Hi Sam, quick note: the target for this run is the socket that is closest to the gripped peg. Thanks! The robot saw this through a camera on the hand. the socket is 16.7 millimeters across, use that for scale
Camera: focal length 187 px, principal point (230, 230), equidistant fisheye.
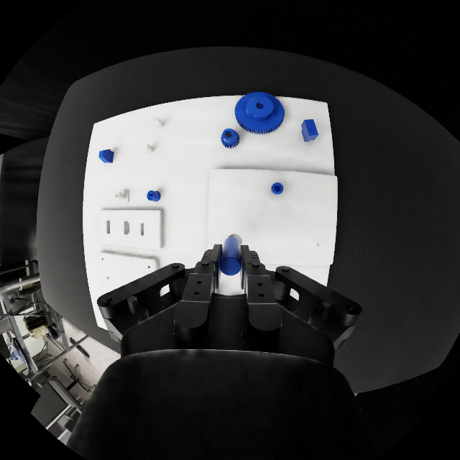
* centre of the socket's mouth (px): (234, 241)
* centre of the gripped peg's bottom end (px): (231, 244)
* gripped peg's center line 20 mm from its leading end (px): (231, 252)
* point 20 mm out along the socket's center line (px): (232, 243)
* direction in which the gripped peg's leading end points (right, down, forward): [0.03, -0.27, 0.96]
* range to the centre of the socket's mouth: 20.9 cm
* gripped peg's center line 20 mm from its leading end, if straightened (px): (229, 247)
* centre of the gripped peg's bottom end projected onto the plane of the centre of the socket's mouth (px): (234, 241)
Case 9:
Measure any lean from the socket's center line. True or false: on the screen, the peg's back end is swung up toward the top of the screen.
False
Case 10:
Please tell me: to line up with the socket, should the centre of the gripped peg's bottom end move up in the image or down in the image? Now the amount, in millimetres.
0.2 mm up
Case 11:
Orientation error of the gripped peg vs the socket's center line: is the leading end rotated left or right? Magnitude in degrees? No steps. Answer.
5° left
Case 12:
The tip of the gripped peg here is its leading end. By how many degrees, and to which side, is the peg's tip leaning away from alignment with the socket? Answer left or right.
5 degrees, left
